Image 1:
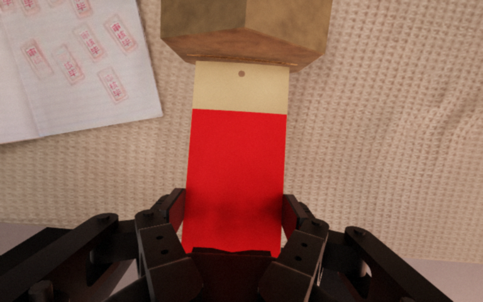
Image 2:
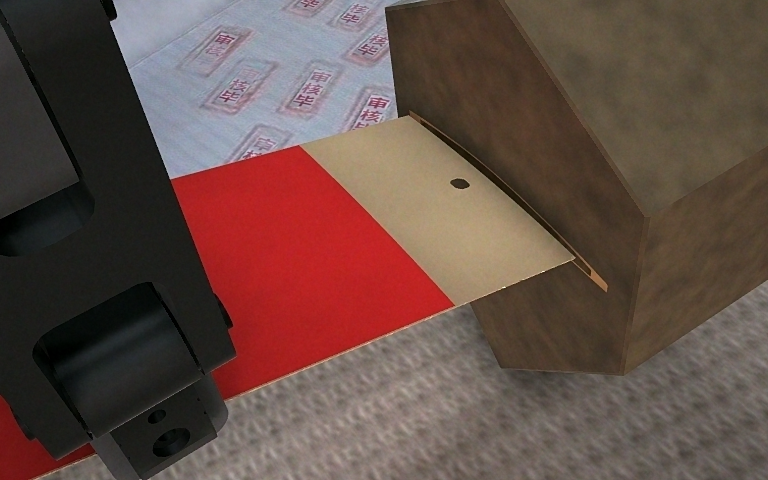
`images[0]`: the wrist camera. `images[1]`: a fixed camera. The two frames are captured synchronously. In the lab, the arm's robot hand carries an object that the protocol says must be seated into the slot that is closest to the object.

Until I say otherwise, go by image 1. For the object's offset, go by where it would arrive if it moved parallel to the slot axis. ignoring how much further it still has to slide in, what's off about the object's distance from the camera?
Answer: it's too close
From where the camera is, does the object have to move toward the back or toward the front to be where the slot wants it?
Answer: back
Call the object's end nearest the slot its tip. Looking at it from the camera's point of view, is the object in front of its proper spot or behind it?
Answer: front
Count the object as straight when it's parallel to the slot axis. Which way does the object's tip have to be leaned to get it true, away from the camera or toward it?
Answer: Toward
